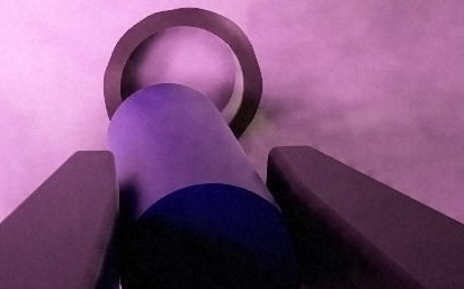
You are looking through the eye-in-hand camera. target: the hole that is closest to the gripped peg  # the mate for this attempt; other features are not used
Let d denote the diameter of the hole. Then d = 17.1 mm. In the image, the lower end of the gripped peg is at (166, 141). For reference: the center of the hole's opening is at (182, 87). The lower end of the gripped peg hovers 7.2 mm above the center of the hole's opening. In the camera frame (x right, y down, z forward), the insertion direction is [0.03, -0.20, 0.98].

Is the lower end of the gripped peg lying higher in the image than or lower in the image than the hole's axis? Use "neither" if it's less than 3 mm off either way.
Lower
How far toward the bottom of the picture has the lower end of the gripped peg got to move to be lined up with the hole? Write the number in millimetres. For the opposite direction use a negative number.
-6.0
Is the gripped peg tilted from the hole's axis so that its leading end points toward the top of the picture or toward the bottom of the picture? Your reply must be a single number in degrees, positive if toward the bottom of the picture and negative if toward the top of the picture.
1
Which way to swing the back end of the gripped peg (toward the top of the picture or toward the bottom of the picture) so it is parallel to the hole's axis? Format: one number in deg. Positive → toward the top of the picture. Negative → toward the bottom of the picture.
-1
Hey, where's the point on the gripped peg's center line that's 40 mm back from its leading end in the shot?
(201, 238)
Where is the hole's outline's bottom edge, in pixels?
(180, 147)
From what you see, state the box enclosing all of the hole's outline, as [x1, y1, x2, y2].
[120, 26, 243, 146]
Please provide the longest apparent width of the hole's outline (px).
125 px
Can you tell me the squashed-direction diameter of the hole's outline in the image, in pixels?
119 px
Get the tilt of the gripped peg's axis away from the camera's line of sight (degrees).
14°
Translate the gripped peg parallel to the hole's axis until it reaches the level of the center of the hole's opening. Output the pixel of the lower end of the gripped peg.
(162, 129)
